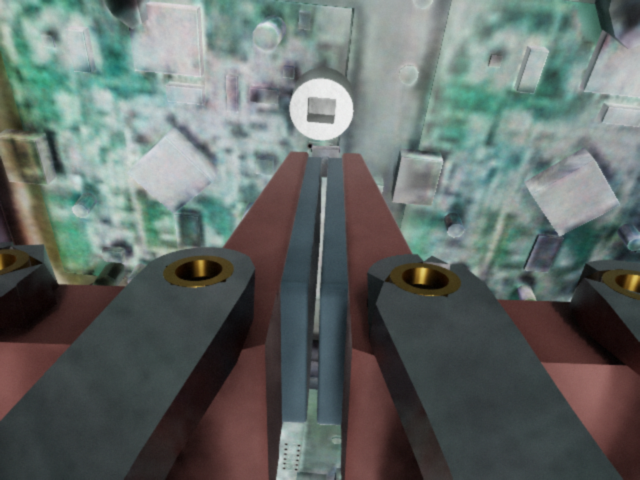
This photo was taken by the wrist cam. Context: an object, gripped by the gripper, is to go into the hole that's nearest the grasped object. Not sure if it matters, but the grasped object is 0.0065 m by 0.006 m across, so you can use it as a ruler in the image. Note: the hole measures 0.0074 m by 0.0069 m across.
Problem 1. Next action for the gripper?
Tilt the object's rear end 9.6° away from the viewer, pivoting on its leading end. Turn it 4.0° clockwise, as seen from its rear end. Move the object 2.5 mm to the left and 3.1 mm toward the viewer. Then guide it straight in.
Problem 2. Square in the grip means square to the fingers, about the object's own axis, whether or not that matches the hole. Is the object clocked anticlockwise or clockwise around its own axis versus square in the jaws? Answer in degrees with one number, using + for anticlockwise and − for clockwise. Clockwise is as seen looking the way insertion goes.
0.7
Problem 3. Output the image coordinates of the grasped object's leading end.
x=325, y=156
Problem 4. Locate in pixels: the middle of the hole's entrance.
x=321, y=110
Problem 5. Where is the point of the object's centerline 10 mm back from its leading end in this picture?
x=324, y=169
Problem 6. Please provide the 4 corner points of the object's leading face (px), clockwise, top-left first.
x=311, y=145, x=339, y=145, x=339, y=167, x=311, y=167
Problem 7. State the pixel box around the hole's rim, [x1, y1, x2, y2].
[306, 96, 336, 124]
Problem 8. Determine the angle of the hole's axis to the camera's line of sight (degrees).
20.8°
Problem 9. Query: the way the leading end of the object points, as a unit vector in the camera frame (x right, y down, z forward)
[0.03, -0.44, 0.90]
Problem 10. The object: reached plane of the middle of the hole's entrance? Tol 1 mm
no
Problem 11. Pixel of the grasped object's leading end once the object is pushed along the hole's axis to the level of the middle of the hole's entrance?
x=329, y=123
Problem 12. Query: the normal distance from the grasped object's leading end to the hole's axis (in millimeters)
4.0 mm
